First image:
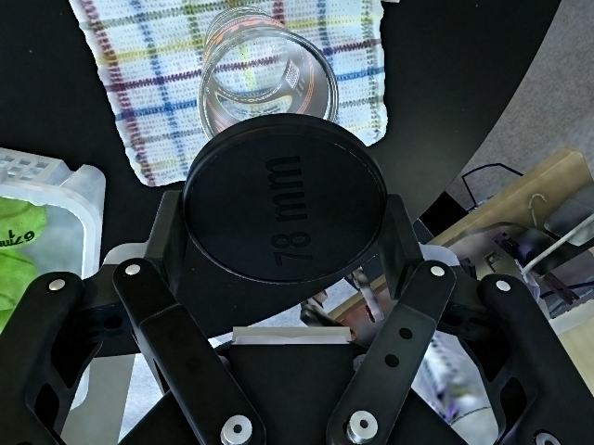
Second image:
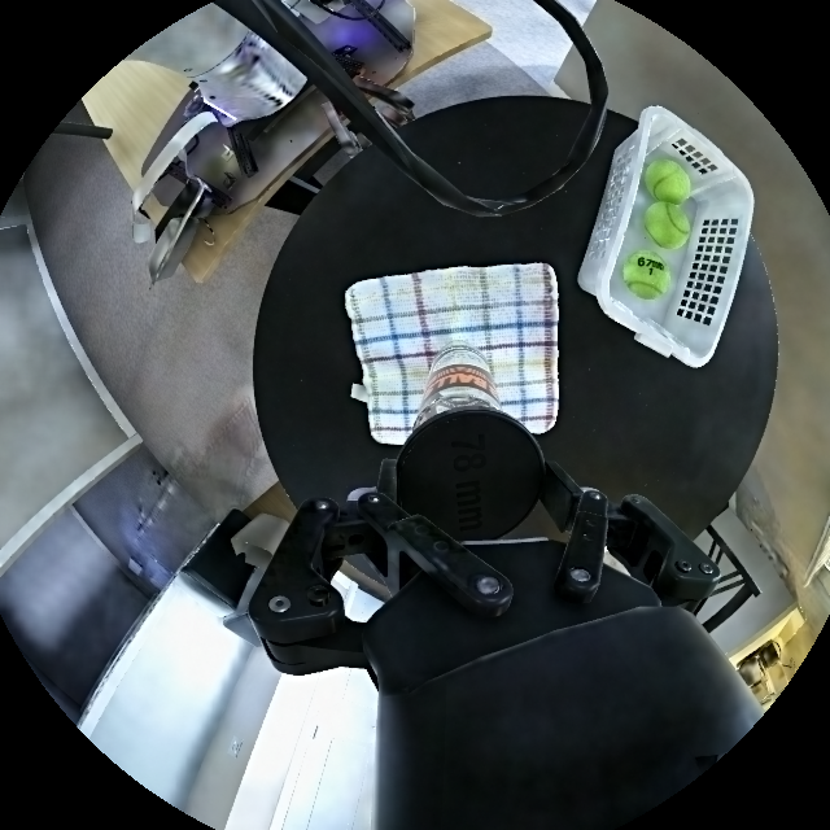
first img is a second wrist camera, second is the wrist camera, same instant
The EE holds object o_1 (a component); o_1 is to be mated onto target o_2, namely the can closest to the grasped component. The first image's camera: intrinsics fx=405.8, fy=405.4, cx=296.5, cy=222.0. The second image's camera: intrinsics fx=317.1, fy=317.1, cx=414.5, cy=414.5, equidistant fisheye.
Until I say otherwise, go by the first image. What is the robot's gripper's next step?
Swing the component's back end 10.3° right and 7.1° closer to the camera, pivoting on its leading end. Move the component 8.8 mm right and 17.1 mm closer to the camera. Then guide it straight on.

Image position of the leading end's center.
(285, 203)

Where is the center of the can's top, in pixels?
(270, 106)

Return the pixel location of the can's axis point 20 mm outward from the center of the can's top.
(275, 117)

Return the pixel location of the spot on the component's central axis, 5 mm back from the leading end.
(285, 211)

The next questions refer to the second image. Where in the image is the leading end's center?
(469, 478)

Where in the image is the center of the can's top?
(460, 441)

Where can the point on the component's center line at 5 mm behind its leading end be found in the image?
(470, 483)

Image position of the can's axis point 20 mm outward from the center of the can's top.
(461, 455)

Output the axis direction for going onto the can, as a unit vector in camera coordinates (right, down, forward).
[0.12, -0.42, 0.90]

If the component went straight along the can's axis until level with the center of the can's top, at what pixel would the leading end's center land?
(466, 418)

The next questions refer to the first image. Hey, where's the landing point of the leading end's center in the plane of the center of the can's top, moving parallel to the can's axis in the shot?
(265, 141)

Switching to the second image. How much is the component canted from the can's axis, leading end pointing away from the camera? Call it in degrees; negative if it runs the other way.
9.2

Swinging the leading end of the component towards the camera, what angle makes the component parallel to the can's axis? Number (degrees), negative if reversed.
9.2
